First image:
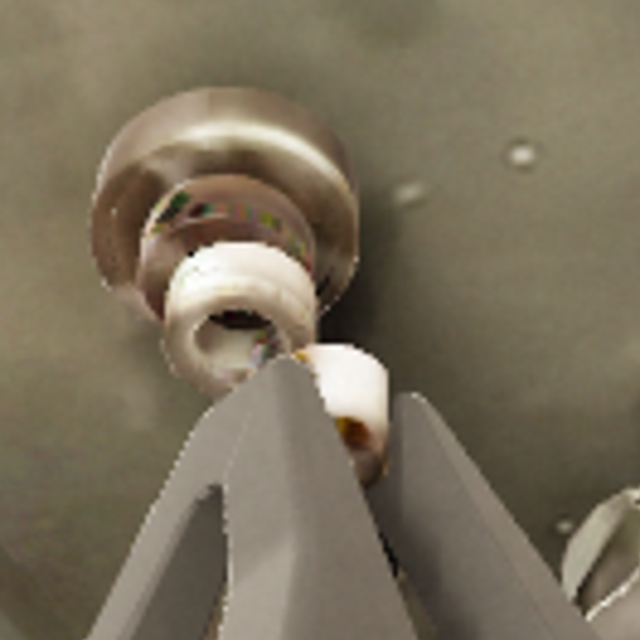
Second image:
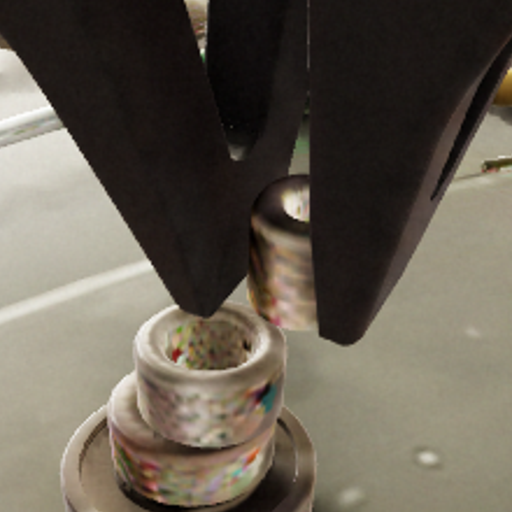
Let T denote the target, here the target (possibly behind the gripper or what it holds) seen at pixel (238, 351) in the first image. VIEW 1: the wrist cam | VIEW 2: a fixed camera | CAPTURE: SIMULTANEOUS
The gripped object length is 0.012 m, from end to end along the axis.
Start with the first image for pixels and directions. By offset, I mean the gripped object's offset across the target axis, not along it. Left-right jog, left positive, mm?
10 mm
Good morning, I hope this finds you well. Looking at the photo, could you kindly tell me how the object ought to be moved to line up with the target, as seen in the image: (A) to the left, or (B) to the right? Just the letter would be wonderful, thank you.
A
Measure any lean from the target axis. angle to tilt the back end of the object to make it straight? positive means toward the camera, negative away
+10°
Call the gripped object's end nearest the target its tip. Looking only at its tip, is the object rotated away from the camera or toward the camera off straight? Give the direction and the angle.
Toward the camera, 10°
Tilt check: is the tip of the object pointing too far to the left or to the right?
right
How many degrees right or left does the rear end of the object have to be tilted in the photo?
2° right.
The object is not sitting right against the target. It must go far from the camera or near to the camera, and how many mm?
Far from the camera, by 1 mm.
